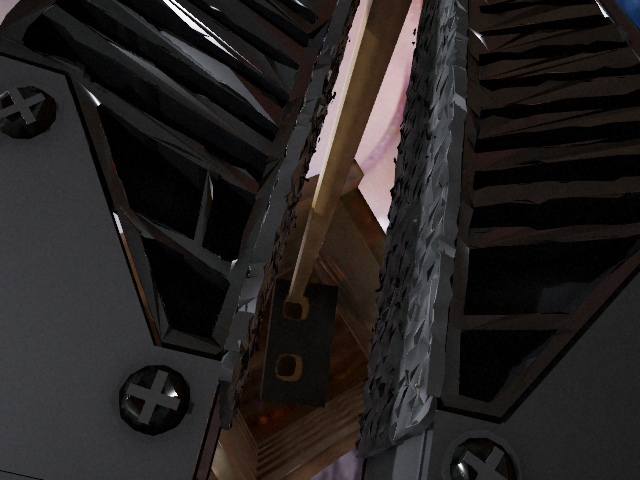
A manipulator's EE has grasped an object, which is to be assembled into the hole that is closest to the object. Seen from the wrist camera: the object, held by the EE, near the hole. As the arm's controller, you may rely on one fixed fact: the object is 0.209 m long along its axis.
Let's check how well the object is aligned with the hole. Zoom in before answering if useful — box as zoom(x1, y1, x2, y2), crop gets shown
zoom(230, 240, 330, 340)
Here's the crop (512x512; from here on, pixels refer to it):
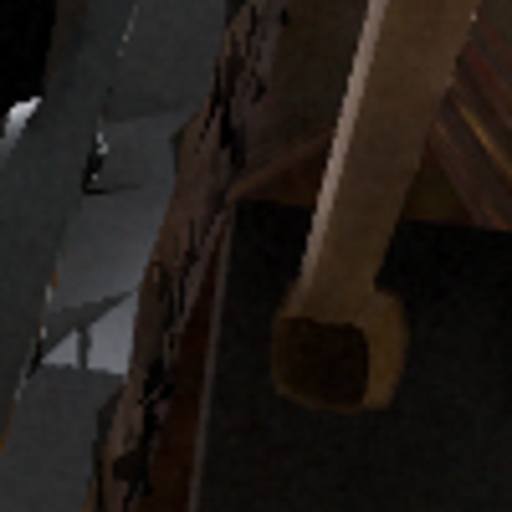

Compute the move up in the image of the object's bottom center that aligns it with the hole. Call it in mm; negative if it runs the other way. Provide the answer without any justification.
-3.5

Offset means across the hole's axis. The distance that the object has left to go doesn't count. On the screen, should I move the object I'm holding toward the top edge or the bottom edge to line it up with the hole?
bottom

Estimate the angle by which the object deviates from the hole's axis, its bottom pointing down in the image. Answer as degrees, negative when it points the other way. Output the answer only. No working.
10

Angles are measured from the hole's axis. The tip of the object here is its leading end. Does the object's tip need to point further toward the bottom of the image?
No

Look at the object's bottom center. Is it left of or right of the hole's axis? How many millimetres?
left, 0.7 mm
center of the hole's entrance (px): [339, 343]
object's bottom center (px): [331, 293]
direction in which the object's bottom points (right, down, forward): [-0.11, 0.32, 0.94]
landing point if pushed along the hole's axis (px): [329, 296]
